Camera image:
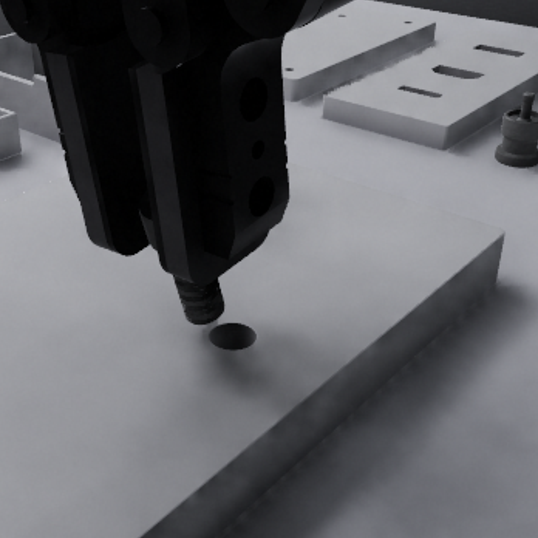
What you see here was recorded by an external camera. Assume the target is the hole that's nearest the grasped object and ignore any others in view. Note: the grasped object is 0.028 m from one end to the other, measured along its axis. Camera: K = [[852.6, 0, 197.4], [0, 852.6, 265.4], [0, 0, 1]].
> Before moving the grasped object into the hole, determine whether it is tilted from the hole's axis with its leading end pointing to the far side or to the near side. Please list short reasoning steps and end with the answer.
Leading end at [205, 311]
10 mm back along its center line: [194, 273]
If it were straight, that would be at [204, 266]
The difference has a component of 5.7 px to the near side
At about 2.73 px/mm, that's 5.7 / 2.73 = 2.1 mm
Its back end leans asin(2.1 / 10) = 12° that way, so its leading end points to the far side
So: Far side

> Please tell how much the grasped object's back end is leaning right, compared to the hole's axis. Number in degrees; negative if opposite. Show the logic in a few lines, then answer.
Leading end at [205, 311]
10 mm back along its center line: [194, 273]
If it were straight, that would be at [204, 266]
The difference has a component of 10.1 px left
At about 5.39 px/mm, that's 10.1 / 5.39 = 1.9 mm
Its back end leans asin(1.9 / 10) = 11° that way, so its leading end points right
So: -11

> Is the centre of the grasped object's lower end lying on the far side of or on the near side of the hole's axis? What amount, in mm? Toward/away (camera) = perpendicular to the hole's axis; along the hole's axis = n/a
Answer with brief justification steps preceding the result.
Leading end at [205, 311], hole at [232, 335]
Gap along the axis ≈ 4.0 mm
Pushed straight in, it lands at [205, 328]
Its miss has a component of 7.5 px to the far side
Scale that way ≈ 2.94 px/mm
Offset = 7.5 / 2.94 = 2.6 mm
So: Far side, 2.6 mm

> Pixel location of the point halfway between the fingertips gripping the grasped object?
[177, 206]

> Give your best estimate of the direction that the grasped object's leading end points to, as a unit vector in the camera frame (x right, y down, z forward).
[0.20, 0.73, 0.66]
